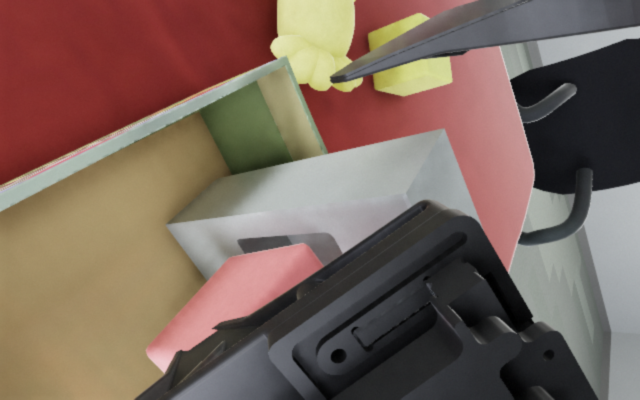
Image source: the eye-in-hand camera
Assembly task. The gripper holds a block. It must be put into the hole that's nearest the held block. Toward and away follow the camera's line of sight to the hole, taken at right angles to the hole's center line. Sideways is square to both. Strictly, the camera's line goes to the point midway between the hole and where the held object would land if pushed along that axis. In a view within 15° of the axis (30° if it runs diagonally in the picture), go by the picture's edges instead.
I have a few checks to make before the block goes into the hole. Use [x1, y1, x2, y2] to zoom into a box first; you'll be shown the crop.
[220, 140, 480, 400]
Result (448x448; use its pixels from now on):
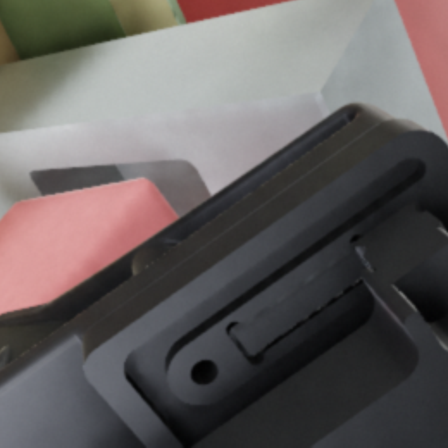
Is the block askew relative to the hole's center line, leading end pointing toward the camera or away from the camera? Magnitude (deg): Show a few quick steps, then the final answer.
If it were straight, the block would be seen about 60° from end-on
It's seen about 62° from end-on
Its back end leans 62 - 60 = 2° away from the camera, so its leading end points toward the camera
=> 2 degrees toward
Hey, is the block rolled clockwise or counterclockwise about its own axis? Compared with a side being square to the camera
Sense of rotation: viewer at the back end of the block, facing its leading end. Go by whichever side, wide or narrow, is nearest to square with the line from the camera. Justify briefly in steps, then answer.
Across its leading end, its midline runs from (77, 187) to (201, 343)
Square to the camera, that would run from (55, 203) to (231, 334)
So it's rolled about 30° clockwise
=> clockwise
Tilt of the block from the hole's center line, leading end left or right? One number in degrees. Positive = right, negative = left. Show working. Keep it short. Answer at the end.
Leading end at (142, 268)
10 mm back along its center line: (122, 295)
If it were straight, that would be at (123, 295)
The difference has a component of 0.8 px left
At about 3.74 px/mm, that's 0.8 / 3.74 = 0.2 mm
Its back end leans asin(0.2 / 10) = 1° that way, so its leading end points right
=> 1
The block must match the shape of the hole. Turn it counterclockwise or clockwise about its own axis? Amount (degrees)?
8 degrees clockwise
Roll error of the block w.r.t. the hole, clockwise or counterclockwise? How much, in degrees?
8 degrees counterclockwise
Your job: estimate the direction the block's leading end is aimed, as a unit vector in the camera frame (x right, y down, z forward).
[0.50, -0.60, 0.62]
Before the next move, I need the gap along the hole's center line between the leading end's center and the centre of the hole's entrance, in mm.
7.4
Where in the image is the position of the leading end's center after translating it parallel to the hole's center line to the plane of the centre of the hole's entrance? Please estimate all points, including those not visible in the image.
(155, 249)
